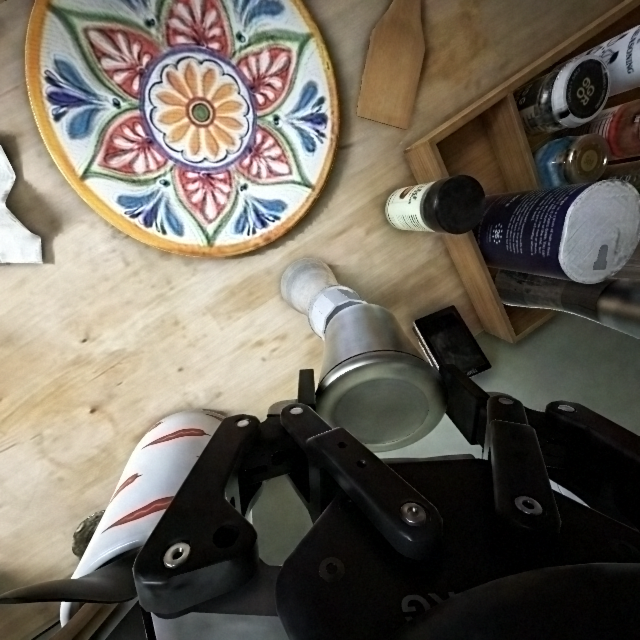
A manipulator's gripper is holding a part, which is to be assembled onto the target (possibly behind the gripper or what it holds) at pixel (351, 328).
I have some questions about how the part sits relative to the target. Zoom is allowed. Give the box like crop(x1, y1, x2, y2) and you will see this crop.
crop(270, 260, 450, 440)
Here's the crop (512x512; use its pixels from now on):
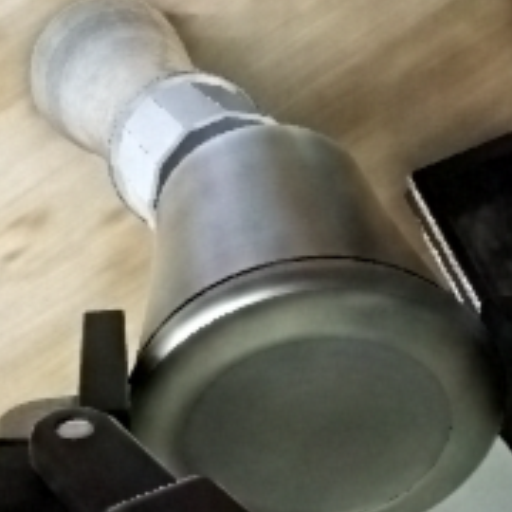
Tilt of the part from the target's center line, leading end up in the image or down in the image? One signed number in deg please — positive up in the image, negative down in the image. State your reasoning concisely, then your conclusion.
Leading end at (262, 216)
50 mm back along its center line: (302, 380)
If it were straight, that would be at (360, 309)
The difference has a component of 73.2 px down in the image
At about 5.2 px/mm, that's 73.2 / 5.2 = 14.1 mm
Its back end leans asin(14.1 / 50) = 16° that way, so its leading end points up in the image
Final answer: 16
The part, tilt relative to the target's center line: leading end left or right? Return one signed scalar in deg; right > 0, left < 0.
10
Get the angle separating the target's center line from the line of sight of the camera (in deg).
25°
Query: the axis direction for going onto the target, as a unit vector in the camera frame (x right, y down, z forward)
[-0.22, -0.27, 0.94]
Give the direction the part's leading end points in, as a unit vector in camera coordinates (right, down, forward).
[-0.03, -0.54, 0.84]
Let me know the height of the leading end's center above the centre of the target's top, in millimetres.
24.5 mm
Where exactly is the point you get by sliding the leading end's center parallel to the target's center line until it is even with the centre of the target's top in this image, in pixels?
(229, 184)
